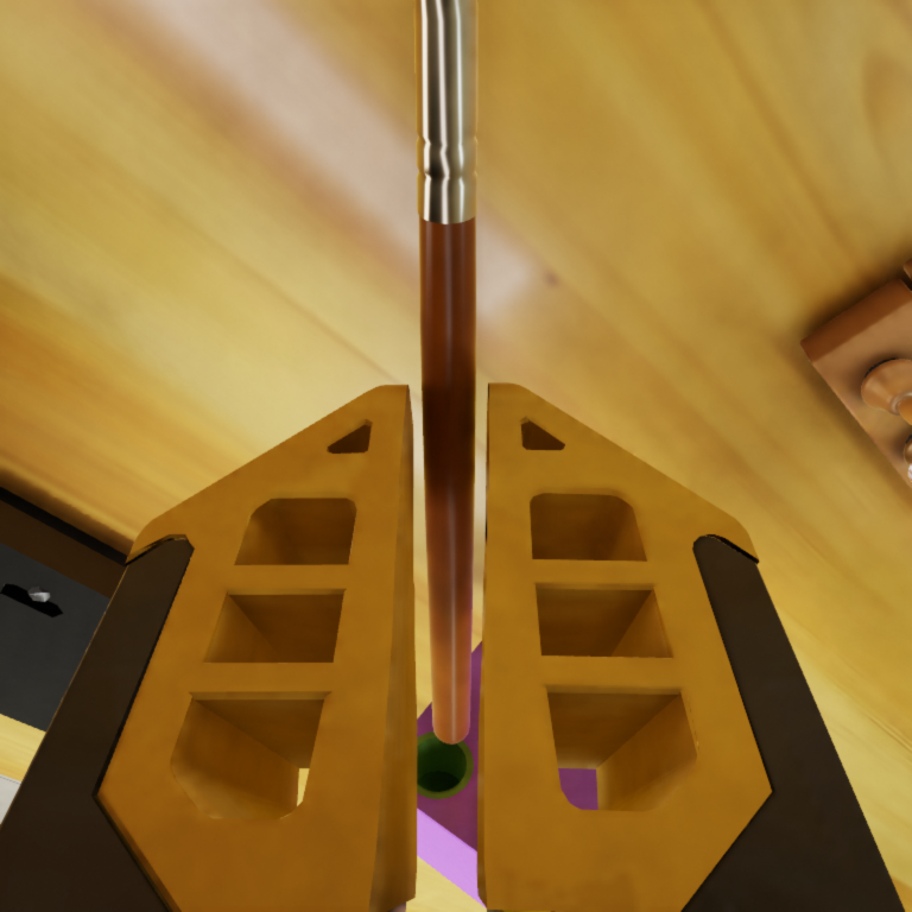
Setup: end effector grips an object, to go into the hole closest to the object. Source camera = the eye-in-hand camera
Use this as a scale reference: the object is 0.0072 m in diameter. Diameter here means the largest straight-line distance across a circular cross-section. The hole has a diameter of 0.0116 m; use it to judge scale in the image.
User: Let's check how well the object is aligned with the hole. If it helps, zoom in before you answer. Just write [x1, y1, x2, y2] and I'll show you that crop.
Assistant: [340, 660, 510, 830]
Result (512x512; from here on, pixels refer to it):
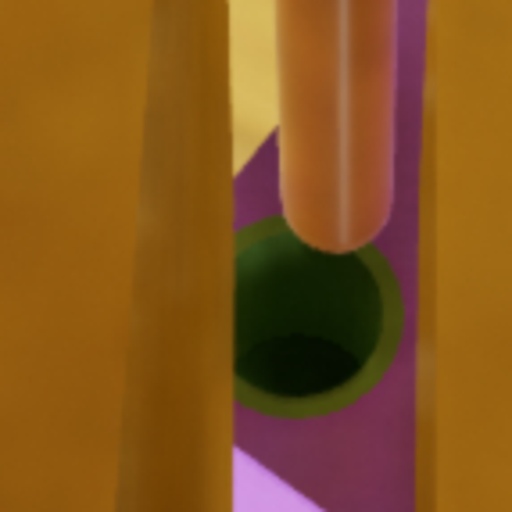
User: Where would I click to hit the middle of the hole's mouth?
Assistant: (296, 312)
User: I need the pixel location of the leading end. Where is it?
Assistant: (337, 214)
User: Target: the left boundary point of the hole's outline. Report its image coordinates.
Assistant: (210, 311)
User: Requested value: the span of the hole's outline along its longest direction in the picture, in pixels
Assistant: 173 px
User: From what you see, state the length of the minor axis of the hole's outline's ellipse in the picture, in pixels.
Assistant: 164 px
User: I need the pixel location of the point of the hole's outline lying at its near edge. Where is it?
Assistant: (295, 397)
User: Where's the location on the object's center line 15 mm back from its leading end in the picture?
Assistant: (336, 89)
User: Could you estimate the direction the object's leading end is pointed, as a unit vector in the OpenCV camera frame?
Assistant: [0.00, 0.75, 0.67]
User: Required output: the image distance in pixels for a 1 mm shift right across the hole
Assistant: 14.8
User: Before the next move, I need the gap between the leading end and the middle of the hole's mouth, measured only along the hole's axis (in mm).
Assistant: 10 mm
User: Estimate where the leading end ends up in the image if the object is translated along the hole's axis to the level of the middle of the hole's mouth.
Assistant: (335, 289)
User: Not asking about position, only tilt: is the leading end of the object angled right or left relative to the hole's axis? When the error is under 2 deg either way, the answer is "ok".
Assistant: ok
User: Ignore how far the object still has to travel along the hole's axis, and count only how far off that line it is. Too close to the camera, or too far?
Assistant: Too far.
